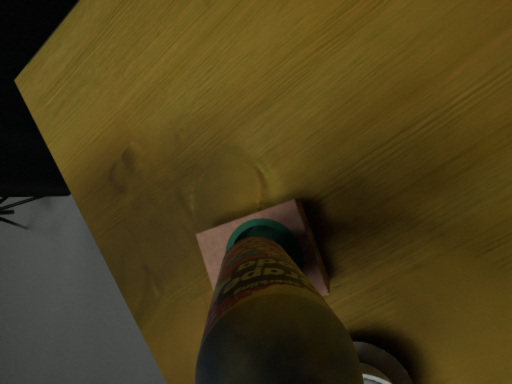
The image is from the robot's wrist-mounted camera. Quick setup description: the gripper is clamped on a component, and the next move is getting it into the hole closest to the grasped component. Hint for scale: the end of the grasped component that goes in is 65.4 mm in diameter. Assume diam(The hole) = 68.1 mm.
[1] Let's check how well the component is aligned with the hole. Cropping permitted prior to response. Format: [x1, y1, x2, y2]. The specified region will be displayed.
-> [30, 84, 330, 384]
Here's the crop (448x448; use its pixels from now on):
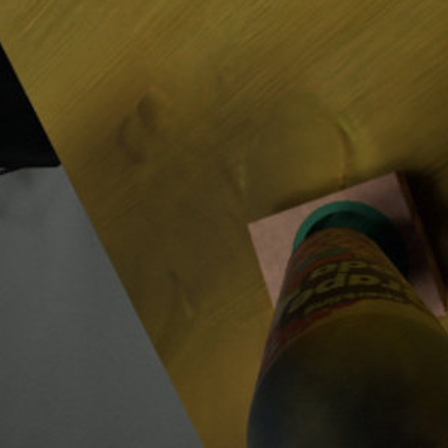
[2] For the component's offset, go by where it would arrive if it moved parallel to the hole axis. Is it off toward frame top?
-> No
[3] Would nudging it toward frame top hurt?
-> No
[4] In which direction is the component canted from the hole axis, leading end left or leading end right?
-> Left
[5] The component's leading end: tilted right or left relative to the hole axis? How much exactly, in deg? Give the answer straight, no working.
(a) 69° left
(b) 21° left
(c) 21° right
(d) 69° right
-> b
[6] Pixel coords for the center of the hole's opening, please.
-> (347, 261)
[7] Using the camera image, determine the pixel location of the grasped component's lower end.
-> (337, 278)
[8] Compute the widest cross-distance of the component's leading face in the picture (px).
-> 105 px
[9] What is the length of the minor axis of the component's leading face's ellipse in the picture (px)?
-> 102 px
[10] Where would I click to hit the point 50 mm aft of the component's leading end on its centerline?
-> (344, 310)
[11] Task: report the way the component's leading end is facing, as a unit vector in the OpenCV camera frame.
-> [-0.07, 0.00, 1.00]
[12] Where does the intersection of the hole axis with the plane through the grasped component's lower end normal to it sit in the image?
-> (338, 269)
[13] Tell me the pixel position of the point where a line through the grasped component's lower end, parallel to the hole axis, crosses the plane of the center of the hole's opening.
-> (346, 270)
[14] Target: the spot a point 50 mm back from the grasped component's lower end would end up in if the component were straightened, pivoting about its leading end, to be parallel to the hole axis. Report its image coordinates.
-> (307, 308)
